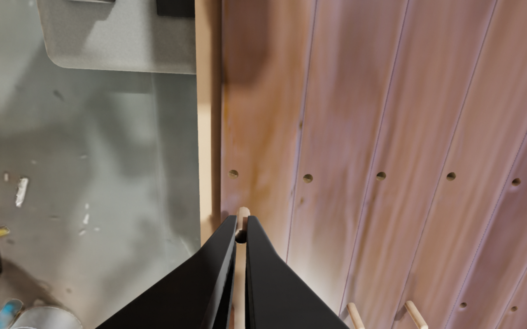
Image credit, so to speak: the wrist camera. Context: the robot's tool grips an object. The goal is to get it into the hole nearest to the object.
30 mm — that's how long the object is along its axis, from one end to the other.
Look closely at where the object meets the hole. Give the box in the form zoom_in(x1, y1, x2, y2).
zoom_in(180, 110, 340, 270)
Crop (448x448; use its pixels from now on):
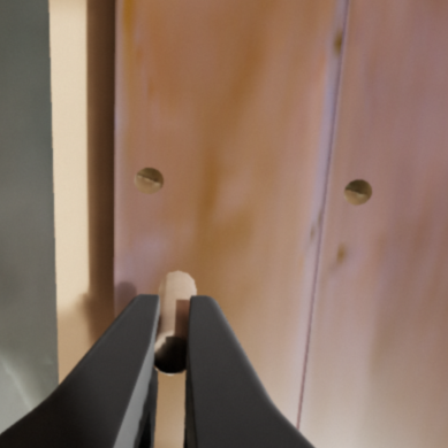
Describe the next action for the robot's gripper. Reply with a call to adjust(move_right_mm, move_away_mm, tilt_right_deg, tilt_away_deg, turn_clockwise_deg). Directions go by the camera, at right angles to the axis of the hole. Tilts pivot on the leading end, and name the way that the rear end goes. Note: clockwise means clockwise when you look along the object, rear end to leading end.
adjust(-4.8, -3.4, 3, 17, 0)
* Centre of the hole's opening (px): (149, 180)
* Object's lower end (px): (177, 287)
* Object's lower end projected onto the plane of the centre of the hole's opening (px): (175, 197)
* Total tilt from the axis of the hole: 17.4°
